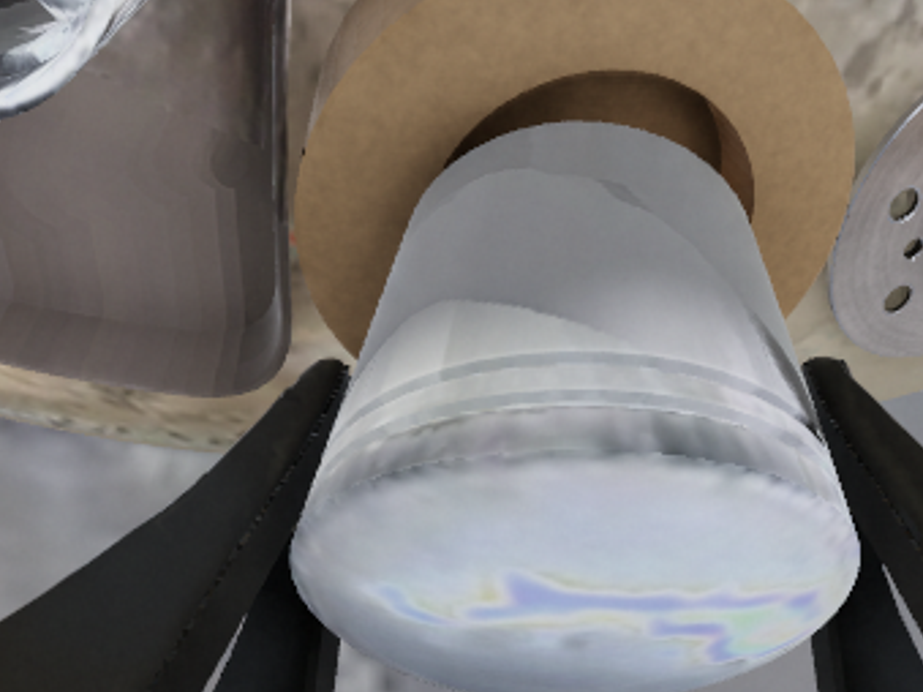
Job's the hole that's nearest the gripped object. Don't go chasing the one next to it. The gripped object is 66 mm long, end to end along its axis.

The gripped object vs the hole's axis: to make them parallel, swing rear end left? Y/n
no

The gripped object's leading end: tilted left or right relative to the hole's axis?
right

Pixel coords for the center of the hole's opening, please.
(597, 232)

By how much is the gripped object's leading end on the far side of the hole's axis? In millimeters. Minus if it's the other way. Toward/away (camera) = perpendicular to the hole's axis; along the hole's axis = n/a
1.4

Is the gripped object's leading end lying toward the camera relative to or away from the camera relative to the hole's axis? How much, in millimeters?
away, 1.4 mm

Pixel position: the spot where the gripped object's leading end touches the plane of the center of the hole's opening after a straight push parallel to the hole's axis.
(567, 250)

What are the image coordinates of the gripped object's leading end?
(578, 279)
